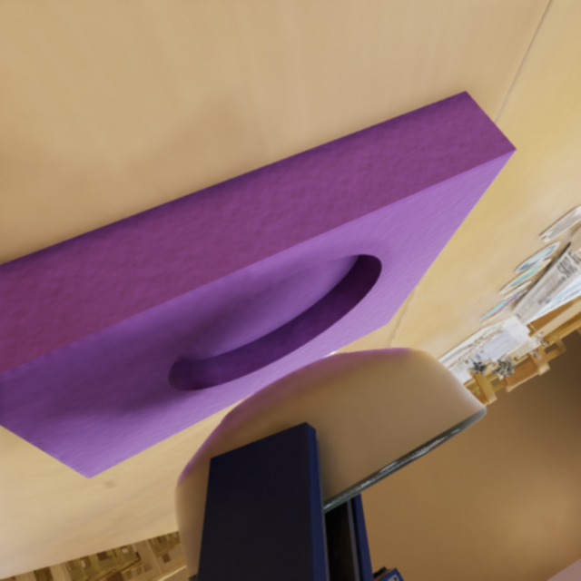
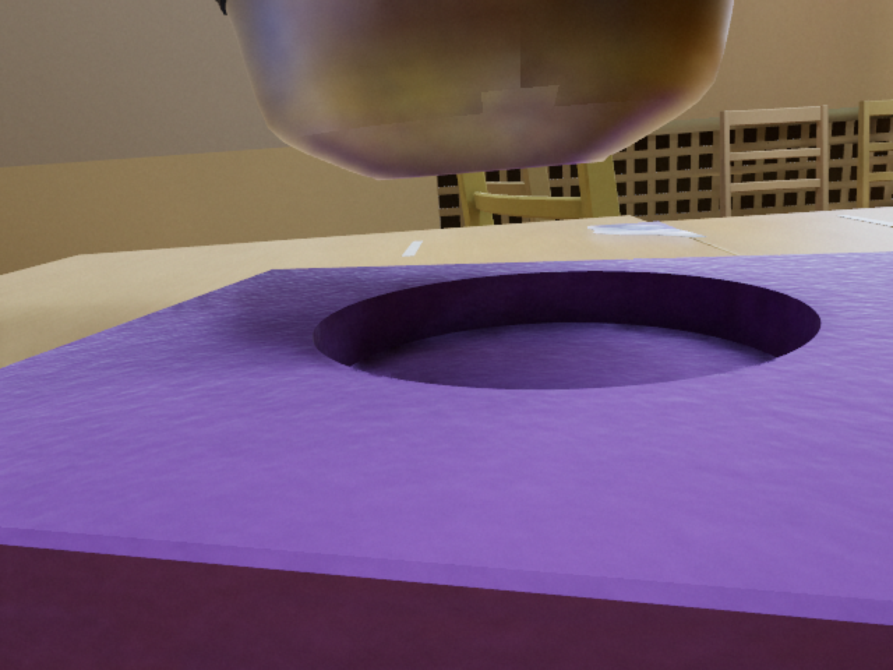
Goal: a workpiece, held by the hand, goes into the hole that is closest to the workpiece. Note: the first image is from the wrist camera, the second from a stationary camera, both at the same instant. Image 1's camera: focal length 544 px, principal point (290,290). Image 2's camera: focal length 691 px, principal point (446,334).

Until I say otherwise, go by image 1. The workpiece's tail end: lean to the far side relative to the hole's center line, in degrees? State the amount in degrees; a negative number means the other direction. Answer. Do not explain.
0

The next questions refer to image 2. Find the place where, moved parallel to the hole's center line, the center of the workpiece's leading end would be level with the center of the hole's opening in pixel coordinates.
(495,292)

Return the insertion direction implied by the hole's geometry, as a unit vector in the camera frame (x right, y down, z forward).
[0.07, 0.97, 0.25]

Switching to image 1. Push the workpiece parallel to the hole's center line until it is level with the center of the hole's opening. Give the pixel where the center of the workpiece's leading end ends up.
(249,323)

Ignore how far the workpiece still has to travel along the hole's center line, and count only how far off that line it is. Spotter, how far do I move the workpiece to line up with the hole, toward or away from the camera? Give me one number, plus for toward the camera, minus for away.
-21.4 mm

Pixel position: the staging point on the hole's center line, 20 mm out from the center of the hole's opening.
(308,375)

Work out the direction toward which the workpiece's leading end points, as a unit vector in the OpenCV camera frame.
[-0.47, -0.82, 0.33]

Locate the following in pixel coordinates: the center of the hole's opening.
(279,327)

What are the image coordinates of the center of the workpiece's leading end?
(287,391)

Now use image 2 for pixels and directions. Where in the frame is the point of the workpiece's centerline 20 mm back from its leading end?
(481,65)

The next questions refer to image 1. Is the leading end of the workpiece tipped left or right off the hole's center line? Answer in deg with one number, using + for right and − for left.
+1

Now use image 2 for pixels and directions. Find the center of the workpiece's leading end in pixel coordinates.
(489,171)

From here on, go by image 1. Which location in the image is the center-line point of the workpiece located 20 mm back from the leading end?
(319,450)

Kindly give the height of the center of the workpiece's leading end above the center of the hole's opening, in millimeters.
24.9

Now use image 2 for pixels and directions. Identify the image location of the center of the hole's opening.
(551,311)
